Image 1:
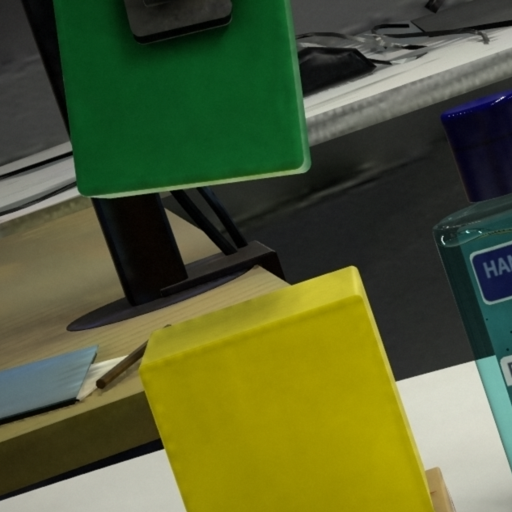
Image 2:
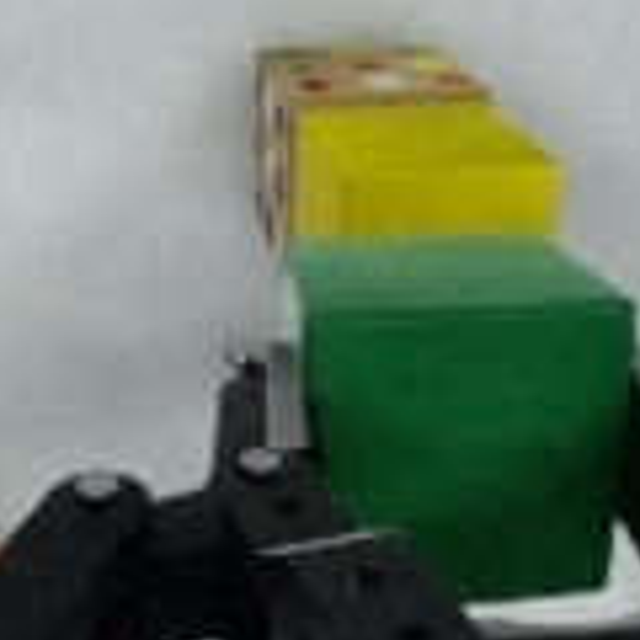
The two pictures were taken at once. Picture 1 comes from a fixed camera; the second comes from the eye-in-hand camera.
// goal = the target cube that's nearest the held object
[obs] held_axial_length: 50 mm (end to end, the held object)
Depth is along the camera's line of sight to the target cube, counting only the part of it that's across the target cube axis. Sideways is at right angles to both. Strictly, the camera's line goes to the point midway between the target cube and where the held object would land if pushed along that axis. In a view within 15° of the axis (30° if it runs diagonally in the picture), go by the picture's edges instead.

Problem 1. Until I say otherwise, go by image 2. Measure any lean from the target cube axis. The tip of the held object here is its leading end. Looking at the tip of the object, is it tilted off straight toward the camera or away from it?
Away
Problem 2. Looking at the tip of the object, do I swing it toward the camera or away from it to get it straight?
Toward
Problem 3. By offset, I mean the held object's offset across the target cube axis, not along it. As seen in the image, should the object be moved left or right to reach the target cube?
Right
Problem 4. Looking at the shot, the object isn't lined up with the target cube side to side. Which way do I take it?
Right
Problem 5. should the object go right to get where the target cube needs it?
yes
